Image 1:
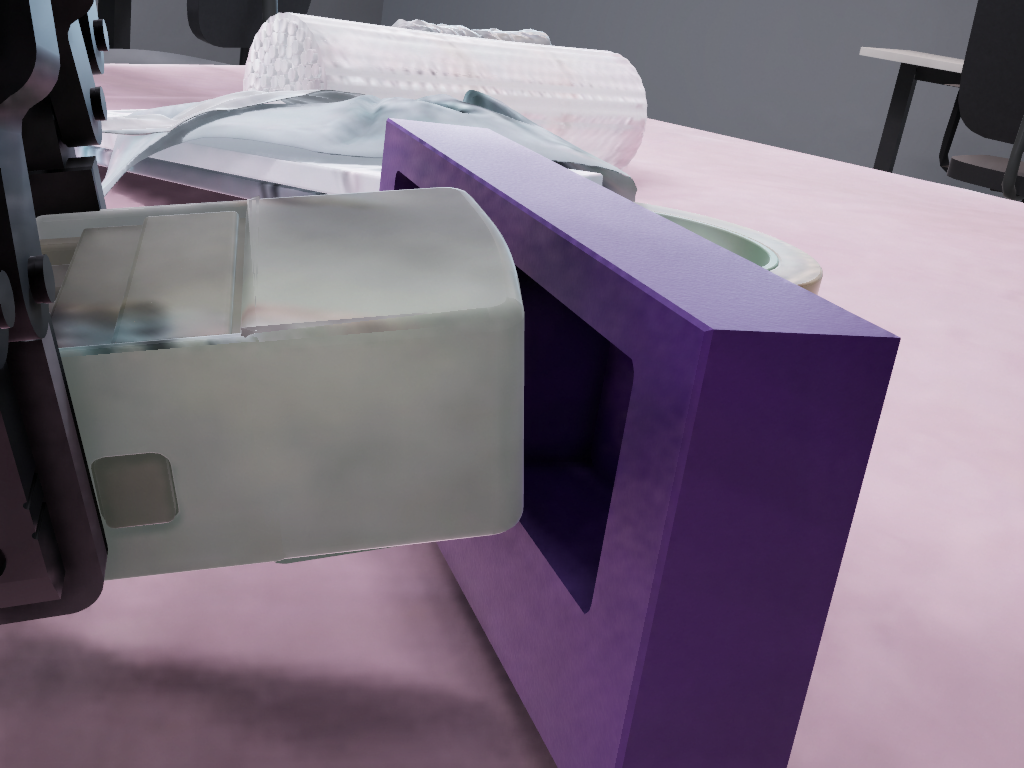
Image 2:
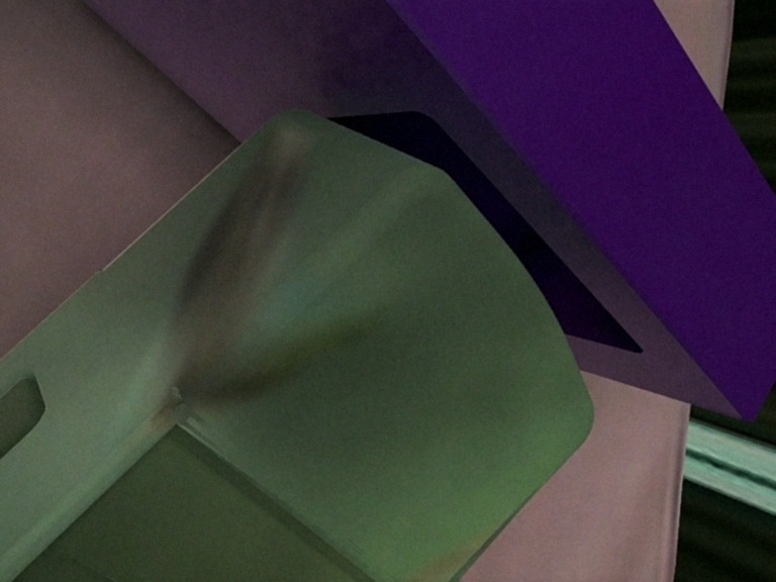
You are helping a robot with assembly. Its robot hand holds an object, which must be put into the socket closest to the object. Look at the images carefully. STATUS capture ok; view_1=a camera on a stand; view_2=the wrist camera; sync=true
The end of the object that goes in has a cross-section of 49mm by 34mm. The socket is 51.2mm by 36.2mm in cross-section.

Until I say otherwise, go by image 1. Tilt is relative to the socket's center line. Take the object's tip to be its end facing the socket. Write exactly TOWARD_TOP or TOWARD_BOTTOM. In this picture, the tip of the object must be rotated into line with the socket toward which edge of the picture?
TOWARD_BOTTOM

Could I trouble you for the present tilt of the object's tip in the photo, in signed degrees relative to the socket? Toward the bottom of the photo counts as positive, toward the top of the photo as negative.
-6.6°

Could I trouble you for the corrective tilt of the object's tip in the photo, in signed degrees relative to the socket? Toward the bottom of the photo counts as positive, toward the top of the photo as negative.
+6.6°

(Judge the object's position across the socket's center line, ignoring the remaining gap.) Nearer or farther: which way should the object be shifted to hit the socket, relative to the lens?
Nearer

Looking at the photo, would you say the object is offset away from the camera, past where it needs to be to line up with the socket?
Yes

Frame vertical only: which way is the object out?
Toward the top

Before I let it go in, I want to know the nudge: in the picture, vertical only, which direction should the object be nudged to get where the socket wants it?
Down

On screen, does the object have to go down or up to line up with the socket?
Down

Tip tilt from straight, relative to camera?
10.8° toward the camera.

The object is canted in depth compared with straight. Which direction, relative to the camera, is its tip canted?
Toward the camera
